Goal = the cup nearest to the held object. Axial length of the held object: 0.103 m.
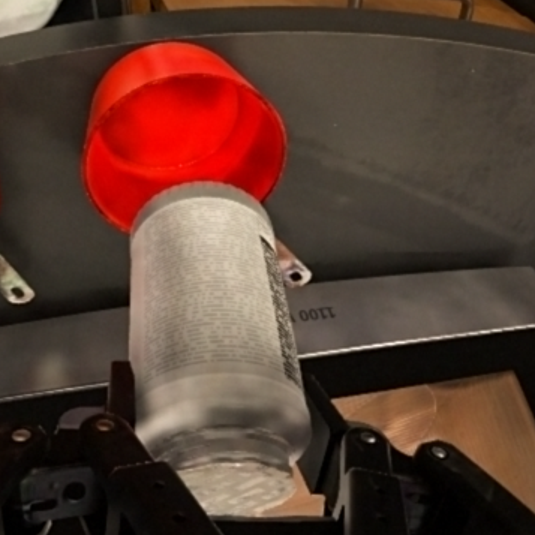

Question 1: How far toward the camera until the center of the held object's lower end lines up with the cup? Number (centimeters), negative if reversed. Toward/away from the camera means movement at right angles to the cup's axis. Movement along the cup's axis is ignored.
-0.6
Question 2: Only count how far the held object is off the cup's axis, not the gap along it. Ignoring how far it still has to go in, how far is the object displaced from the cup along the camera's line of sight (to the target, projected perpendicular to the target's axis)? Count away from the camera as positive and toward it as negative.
-6 mm
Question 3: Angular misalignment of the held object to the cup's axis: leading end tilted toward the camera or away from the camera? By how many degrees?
away, 4°
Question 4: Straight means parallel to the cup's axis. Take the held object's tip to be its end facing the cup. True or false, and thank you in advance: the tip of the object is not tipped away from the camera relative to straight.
False
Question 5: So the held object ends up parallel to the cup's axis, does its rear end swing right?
yes
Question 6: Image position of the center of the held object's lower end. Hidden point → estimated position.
(201, 232)
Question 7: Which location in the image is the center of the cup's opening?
(187, 166)
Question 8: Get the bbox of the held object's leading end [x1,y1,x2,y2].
[133, 178, 267, 278]
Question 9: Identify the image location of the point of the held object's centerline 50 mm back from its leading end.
(211, 338)
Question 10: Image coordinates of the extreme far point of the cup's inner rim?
(208, 233)
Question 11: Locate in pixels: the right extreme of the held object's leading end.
(267, 220)
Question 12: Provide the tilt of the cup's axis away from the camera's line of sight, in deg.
38°
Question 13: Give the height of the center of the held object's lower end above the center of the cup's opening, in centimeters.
4.8 cm
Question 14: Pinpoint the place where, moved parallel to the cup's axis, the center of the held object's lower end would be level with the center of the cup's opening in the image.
(177, 158)
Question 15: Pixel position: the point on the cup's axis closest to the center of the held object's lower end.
(211, 240)
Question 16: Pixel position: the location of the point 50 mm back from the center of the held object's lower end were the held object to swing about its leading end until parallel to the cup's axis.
(231, 340)
